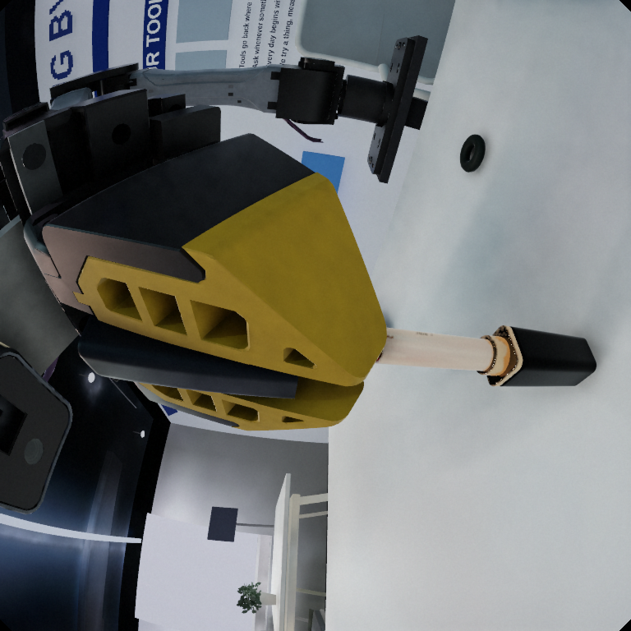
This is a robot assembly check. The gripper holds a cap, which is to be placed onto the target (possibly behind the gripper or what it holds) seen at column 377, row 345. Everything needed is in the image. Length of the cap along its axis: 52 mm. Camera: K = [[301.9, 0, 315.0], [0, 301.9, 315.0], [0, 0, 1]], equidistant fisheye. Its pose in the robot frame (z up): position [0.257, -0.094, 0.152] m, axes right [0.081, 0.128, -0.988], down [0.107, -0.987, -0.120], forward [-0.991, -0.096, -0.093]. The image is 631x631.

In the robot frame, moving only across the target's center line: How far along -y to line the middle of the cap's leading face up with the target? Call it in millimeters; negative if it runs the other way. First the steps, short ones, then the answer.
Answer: Move toward the bottom of the picture ≈ -5.8 mm, along [0.21, -0.98, 0.00]
Move to the far side ≈ 2.5 mm, along [-0.98, -0.21, 0.00]
y: -5.8 × -0.98 + 2.5 × -0.21 = 5.2 mm
Final answer: -5.2

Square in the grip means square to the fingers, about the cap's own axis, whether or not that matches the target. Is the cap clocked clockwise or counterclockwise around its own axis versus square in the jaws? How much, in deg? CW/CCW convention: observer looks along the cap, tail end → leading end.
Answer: 4° clockwise

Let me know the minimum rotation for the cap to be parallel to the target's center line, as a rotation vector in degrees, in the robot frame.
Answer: [-2, -1, 0]

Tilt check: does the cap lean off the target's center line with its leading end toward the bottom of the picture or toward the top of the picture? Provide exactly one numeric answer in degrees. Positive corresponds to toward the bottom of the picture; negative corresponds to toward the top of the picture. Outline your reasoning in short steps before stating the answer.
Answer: Leading end at (296, 361)
50 mm back along its center line: (102, 341)
If it were straight, that would be at (104, 332)
The difference has a component of 8.9 px toward the bottom of the picture
At about 3.92 px/mm, that's 8.9 / 3.92 = 2.3 mm
Its tail end leans asin(2.3 / 50) = 3° that way, so its leading end points toward the top of the picture
Final answer: -3

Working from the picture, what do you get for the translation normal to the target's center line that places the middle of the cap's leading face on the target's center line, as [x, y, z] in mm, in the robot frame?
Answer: [-3.7, 5.1, 0.0]

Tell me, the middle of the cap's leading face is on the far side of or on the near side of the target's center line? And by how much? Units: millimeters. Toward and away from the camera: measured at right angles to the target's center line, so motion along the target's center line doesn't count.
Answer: 2.5 mm to the near side

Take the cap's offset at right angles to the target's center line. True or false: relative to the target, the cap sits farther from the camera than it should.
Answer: False

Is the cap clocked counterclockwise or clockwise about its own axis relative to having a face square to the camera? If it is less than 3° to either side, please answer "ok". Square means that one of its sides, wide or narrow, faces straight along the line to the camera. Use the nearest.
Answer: Counterclockwise

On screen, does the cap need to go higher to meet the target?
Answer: Yes
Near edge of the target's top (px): (383, 344)
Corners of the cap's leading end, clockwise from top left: (300, 315), (298, 376), (293, 402), (295, 349)
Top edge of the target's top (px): (379, 326)
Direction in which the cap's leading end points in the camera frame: [0.99, 0.08, 0.11]
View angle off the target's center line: 72°
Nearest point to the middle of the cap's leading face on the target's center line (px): (299, 336)
